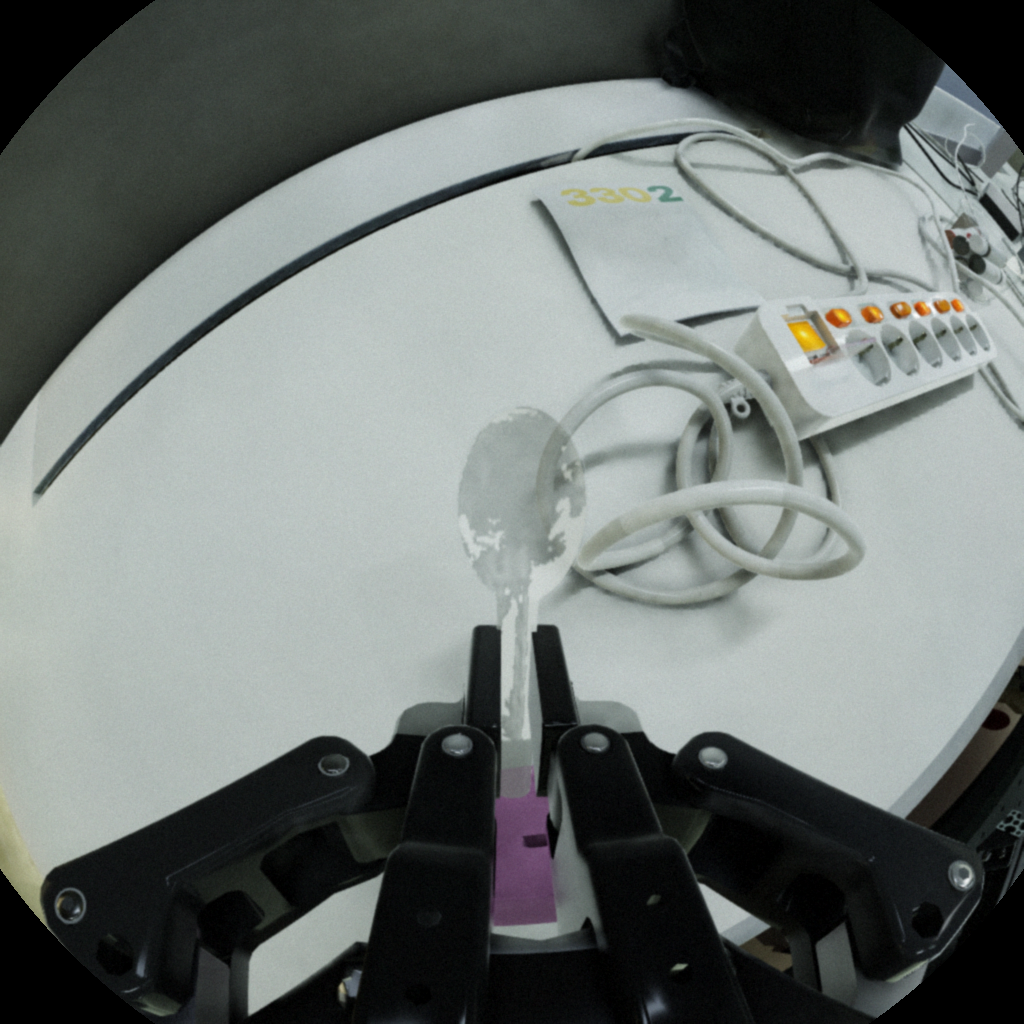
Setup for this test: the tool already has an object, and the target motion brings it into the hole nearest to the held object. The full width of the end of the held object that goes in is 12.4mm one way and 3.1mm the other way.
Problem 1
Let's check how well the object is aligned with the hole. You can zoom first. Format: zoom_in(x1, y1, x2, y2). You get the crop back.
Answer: zoom_in(410, 670, 630, 890)
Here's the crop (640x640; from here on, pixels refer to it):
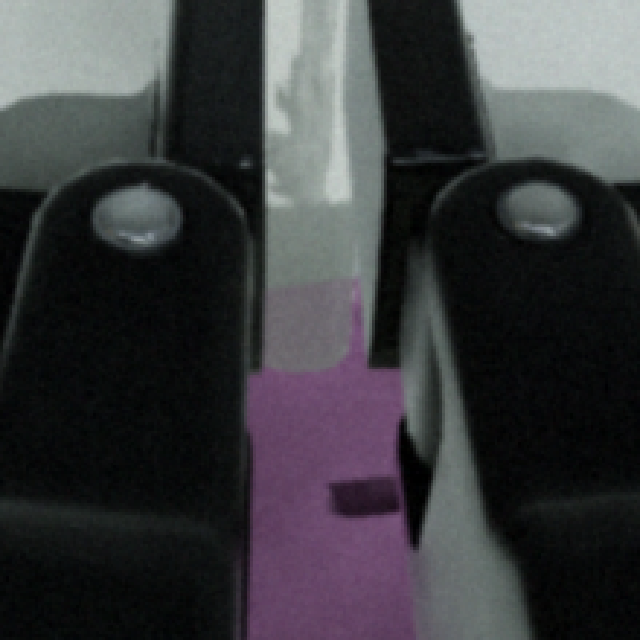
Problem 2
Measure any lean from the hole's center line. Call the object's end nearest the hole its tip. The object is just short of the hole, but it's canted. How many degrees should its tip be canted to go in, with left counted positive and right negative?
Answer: -12.9°
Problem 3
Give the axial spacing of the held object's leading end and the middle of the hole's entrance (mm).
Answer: 34.6
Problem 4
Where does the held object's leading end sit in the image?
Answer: (291, 365)
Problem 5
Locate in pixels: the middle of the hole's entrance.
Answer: (385, 495)
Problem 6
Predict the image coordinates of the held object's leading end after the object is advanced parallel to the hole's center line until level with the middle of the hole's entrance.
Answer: (345, 500)
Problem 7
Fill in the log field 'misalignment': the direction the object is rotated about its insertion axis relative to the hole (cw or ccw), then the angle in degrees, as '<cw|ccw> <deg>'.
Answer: cw 6.5
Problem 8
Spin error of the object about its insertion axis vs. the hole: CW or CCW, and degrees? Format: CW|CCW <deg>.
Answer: CW 6.5
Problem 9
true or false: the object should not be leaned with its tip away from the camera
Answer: true
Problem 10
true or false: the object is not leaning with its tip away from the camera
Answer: false
